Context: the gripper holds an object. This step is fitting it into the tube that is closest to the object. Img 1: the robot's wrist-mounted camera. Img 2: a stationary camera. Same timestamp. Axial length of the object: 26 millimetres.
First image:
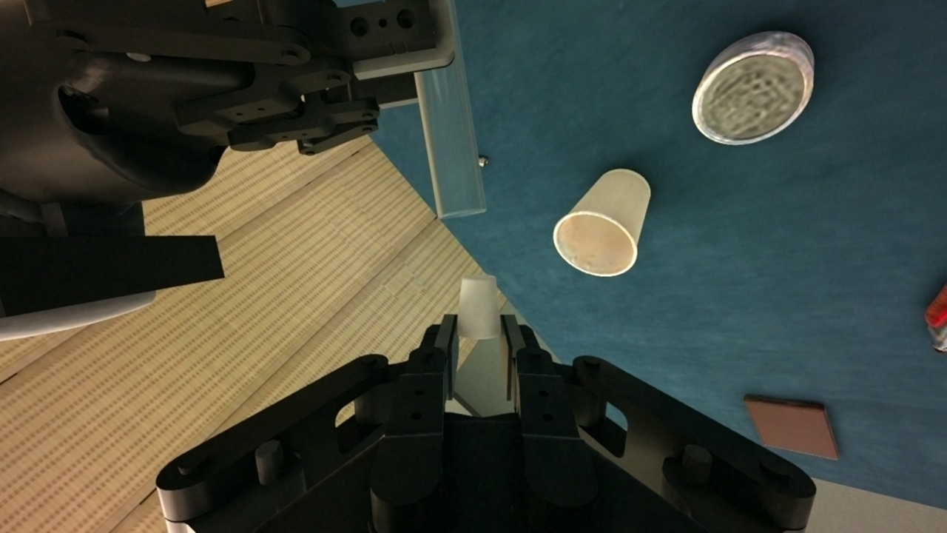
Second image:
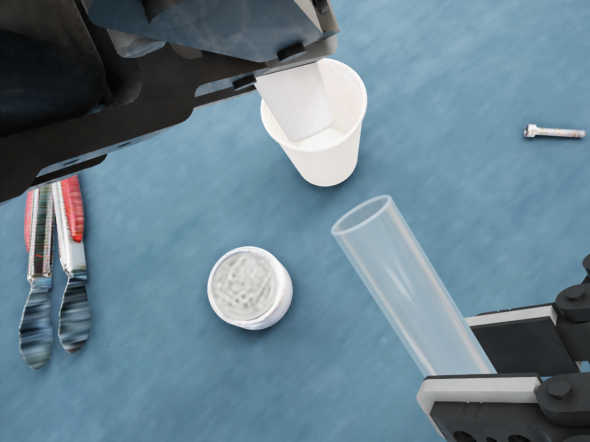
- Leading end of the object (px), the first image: (479, 276)
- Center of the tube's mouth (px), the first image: (462, 214)
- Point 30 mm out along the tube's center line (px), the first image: (473, 283)
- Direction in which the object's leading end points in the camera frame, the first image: [0.01, -1.00, -0.10]
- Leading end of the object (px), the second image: (312, 132)
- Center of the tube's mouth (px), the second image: (359, 213)
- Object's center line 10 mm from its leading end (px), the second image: (298, 101)
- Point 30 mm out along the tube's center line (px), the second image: (306, 128)
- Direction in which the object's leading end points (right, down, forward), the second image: [0.42, 0.85, 0.30]
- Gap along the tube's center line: 28 mm
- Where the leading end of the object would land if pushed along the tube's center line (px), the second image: (359, 208)
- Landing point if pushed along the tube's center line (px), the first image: (469, 214)
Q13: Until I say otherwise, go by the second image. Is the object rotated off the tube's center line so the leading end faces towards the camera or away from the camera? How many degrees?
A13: 6° away
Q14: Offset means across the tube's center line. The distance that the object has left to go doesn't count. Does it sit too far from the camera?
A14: Yes.
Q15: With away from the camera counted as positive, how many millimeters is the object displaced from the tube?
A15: 6 mm
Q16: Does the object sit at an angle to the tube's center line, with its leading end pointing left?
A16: Yes
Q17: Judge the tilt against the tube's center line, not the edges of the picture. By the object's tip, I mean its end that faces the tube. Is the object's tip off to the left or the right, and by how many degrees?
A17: The left, 8°
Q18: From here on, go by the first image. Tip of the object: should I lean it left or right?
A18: Left.
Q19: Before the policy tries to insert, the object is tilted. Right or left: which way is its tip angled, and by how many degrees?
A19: Right, 10 degrees
